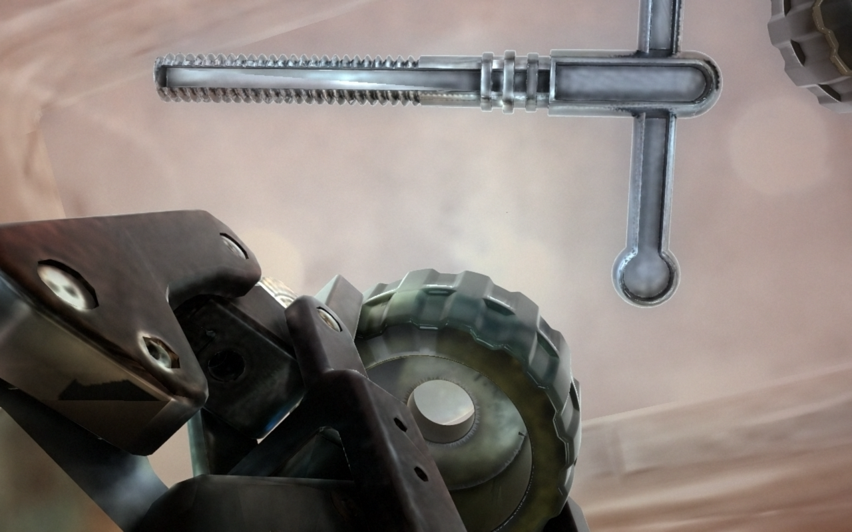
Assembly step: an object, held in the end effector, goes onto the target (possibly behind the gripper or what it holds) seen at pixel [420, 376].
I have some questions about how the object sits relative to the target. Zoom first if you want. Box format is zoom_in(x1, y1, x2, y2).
zoom_in(270, 62, 740, 532)
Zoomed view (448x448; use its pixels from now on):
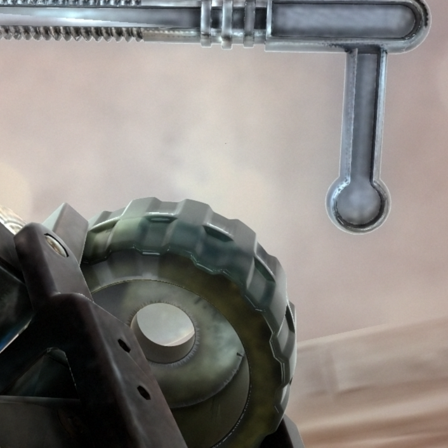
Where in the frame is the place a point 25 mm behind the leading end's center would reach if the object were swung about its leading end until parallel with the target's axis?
[162, 355]
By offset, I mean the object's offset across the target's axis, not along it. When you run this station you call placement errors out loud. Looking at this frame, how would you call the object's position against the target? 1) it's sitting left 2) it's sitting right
2
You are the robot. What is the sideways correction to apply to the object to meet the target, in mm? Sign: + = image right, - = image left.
-6.7 mm
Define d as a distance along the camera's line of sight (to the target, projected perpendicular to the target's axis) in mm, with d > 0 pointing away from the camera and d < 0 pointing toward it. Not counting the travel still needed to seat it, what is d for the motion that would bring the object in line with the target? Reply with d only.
-0.8
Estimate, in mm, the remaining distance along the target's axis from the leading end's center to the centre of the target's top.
5.8 mm
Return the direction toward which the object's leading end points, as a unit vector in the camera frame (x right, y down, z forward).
[0.16, -0.26, 0.95]
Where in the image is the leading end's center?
[168, 316]
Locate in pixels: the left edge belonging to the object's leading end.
[47, 287]
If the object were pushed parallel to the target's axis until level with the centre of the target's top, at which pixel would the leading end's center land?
[169, 308]
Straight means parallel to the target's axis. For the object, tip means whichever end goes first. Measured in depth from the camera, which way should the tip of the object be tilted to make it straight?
Away from the camera
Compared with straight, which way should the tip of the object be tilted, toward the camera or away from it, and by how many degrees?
Away from the camera, 6°
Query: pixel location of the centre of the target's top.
[143, 299]
